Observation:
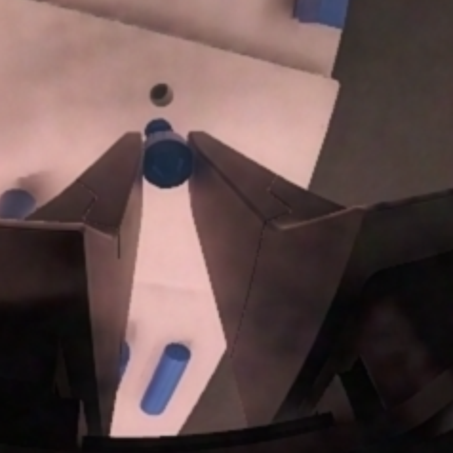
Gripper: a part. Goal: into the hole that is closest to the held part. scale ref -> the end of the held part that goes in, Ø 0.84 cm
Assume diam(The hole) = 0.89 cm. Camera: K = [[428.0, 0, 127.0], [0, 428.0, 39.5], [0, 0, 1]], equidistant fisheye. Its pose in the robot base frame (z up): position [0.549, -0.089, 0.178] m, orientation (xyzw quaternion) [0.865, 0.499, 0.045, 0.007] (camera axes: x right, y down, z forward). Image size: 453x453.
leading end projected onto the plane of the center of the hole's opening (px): [145, 107]
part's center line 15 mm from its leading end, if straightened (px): [166, 145]

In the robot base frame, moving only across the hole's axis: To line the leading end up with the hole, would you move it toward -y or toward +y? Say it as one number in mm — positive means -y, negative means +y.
-7

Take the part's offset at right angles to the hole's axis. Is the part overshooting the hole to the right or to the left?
left

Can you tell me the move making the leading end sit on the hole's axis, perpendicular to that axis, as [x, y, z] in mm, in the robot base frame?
[-0.7, 7.5, 0.0]
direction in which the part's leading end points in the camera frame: [-0.01, -0.08, 1.00]
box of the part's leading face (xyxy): [144, 117, 171, 144]
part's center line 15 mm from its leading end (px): [163, 147]

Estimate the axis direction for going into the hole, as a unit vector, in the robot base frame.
[0.00, 0.00, -1.00]

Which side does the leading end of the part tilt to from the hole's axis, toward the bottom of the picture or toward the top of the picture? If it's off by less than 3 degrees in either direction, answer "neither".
neither

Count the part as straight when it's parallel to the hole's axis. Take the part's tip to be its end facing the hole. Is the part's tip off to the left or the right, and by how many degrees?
The right, 3°

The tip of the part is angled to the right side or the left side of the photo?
It is angled to the right side.
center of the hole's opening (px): [161, 95]
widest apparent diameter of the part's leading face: 28 px
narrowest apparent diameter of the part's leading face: 26 px
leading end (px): [158, 131]

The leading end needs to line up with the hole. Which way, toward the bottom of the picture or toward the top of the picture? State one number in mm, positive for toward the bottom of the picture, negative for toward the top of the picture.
-4

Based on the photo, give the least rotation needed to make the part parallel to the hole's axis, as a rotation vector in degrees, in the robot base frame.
[-4, 0, 0]
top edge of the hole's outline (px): [161, 83]
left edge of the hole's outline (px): [149, 95]
